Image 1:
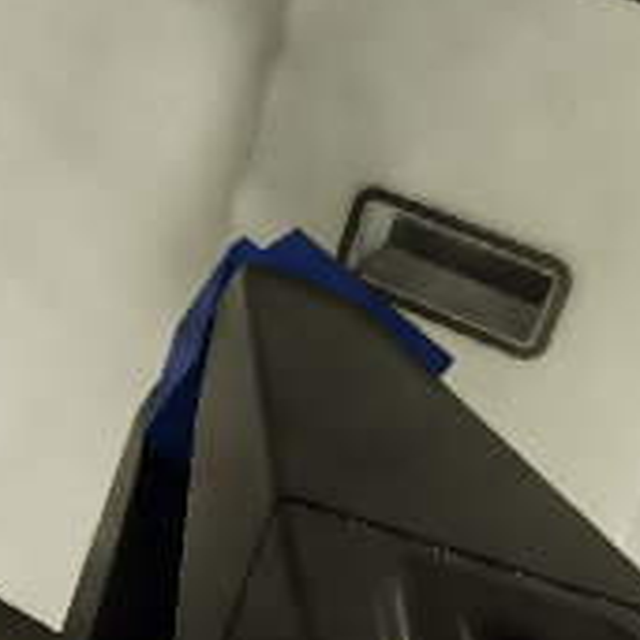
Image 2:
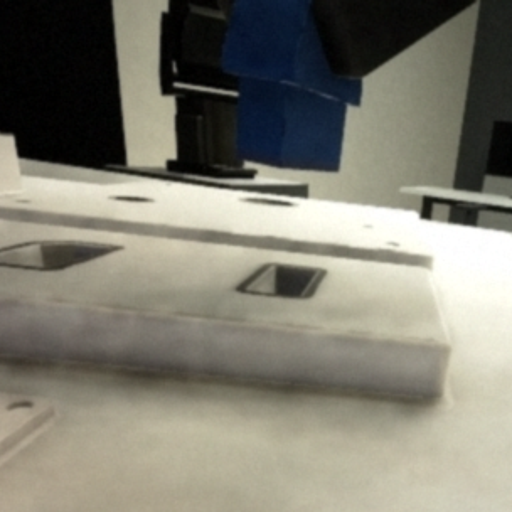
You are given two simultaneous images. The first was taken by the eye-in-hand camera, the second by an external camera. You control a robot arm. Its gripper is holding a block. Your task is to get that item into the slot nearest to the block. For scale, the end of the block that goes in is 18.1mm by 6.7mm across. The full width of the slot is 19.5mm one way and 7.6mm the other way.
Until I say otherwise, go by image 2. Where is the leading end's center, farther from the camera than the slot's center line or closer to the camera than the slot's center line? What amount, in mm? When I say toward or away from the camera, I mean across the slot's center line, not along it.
closer, 3 mm

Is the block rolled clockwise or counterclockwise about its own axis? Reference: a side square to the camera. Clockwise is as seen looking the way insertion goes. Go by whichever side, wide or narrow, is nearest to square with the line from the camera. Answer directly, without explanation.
clockwise

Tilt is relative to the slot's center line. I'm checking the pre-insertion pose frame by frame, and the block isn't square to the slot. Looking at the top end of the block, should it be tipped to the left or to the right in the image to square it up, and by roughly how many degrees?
To the left, about 4°

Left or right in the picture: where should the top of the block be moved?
Left

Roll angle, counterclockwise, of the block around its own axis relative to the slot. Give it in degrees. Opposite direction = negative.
-18

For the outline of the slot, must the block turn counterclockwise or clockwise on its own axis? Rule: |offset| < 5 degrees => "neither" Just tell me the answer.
counterclockwise
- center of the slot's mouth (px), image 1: [448, 272]
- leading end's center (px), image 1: [355, 318]
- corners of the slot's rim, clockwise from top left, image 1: [370, 202], [554, 276], [527, 344], [349, 268]
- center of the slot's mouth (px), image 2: [286, 278]
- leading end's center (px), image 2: [292, 166]
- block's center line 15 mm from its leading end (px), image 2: [302, 42]
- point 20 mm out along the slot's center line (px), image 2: [289, 141]
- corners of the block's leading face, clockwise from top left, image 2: [234, 158], [300, 164], [339, 172], [280, 168]
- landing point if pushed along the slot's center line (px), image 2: [288, 283]
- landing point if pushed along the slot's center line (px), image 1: [415, 269]
